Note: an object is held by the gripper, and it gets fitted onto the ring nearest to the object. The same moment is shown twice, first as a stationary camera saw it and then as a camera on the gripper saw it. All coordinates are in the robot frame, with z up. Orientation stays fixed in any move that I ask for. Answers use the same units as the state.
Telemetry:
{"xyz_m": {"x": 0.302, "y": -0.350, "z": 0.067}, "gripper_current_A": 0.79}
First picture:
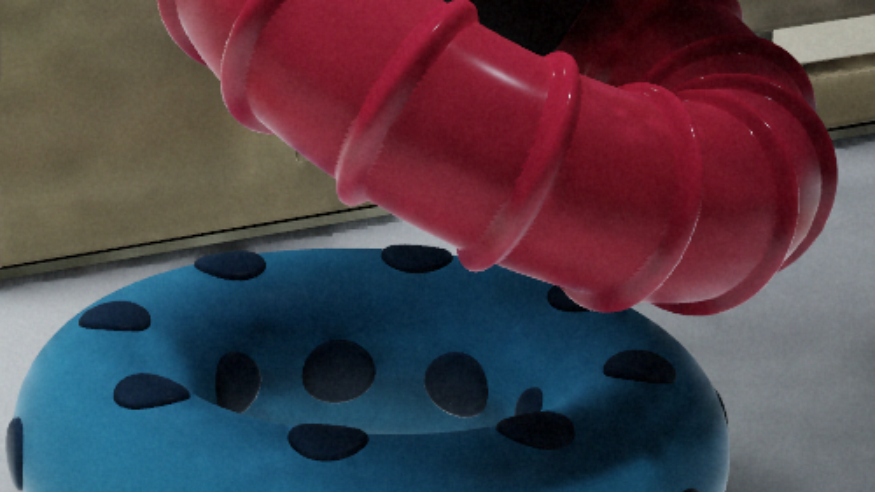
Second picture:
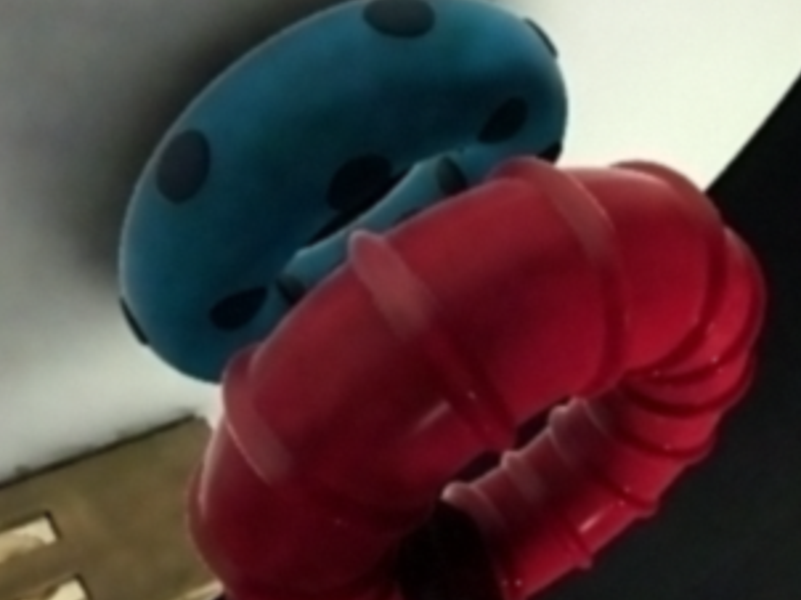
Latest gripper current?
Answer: 0.79 A
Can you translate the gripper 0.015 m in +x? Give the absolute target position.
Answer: {"x": 0.317, "y": -0.350, "z": 0.067}
